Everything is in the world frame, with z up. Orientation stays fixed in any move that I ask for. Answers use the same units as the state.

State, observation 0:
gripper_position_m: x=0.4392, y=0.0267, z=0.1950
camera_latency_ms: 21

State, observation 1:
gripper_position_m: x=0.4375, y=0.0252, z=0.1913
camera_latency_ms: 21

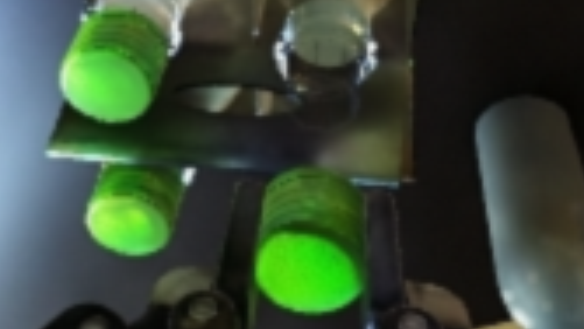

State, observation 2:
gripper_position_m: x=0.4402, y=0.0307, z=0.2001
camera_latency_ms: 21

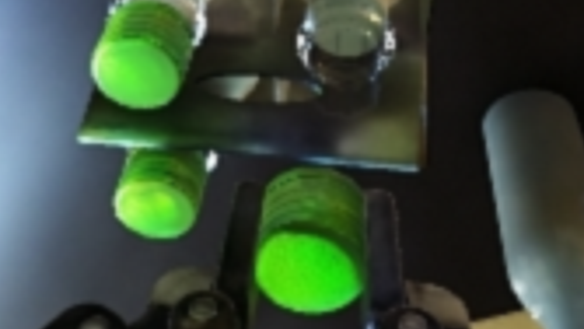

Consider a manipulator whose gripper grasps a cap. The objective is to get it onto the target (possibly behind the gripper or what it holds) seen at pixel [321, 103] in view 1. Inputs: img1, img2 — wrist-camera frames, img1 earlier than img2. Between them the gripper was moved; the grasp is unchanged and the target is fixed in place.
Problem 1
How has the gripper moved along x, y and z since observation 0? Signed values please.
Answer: x=0.0010, y=0.0040, z=0.0051
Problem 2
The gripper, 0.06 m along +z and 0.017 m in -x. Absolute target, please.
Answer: x=0.4232, y=0.0307, z=0.2601
